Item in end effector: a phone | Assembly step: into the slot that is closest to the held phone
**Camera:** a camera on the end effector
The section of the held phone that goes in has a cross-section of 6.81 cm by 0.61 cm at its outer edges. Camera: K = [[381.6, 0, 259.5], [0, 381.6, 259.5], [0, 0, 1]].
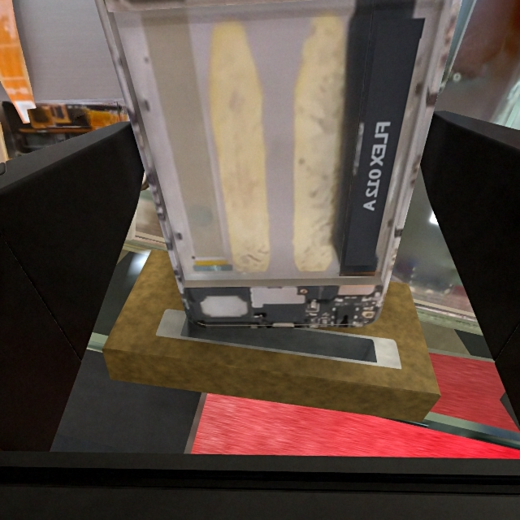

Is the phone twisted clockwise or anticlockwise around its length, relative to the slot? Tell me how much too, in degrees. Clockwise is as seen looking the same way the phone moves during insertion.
3.6 degrees anticlockwise
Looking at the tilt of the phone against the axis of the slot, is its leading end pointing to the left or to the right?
right
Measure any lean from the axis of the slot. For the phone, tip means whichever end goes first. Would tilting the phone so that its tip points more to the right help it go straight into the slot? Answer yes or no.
no
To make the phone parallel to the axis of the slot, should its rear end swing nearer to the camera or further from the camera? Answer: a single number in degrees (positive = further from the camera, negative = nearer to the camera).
3.6
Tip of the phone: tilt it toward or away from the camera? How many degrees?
Toward, 3.6°
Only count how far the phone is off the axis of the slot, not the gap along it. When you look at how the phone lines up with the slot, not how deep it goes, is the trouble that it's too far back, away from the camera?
Yes
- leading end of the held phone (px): (281, 322)
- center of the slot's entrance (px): (279, 337)
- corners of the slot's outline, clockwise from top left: (187, 314), (373, 339), (377, 362), (180, 335)
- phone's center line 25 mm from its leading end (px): (280, 273)
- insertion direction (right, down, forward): [-0.09, 0.75, 0.65]
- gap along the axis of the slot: 6.8 mm
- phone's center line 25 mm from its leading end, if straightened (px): (291, 272)
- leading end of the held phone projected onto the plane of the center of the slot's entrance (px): (279, 333)
